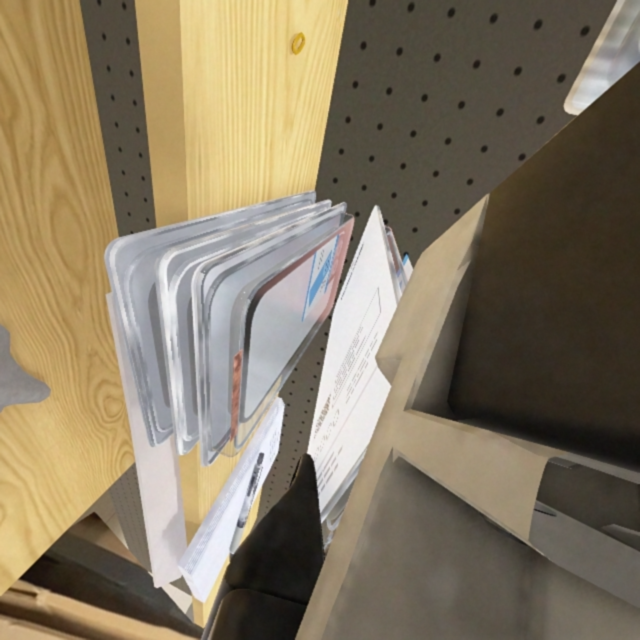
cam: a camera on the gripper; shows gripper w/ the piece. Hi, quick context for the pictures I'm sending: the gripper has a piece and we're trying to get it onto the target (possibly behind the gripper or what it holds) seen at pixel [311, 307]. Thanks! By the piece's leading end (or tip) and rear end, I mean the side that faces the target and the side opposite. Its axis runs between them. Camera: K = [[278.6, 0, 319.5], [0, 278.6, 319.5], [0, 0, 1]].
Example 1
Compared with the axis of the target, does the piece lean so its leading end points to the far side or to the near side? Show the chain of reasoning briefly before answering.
If it were straight, the piece would be seen about 86° from end-on
It's seen about 98° from end-on
Its rear end leans 98 - 86 = 12° to the far side, so its leading end points to the near side
Final answer: Near side
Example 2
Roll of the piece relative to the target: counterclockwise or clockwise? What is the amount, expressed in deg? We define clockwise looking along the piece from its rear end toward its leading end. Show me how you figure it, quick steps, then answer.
Across its leading end, its midline runs from x=320, y=380 to x=382, y=236
Matched to the target, that would run from x=320, y=380 to x=382, y=235
So it's rolled about 1° counterclockwise
Final answer: Counterclockwise, 1 degree
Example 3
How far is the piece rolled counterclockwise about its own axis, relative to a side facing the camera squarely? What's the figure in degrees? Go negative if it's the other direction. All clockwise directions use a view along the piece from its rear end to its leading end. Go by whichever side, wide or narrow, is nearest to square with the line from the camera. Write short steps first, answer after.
Across its leading end, its midline runs from x=320, y=380 to x=382, y=236
Square to the camera, that would run from x=318, y=403 to x=375, y=235
So it's rolled about 31° counterclockwise
Final answer: +31
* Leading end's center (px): x=346, y=320
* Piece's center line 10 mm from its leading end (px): x=362, y=325
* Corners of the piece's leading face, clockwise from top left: x=375, y=201, x=413, y=380, x=286, y=562, x=333, y=309
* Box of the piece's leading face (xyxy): [286, 201, 413, 562]
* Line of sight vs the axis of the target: 78 degrees
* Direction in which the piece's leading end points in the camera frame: [-0.95, -0.32, -0.05]
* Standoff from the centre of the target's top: 25.3 mm
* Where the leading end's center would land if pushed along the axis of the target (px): x=307, y=307
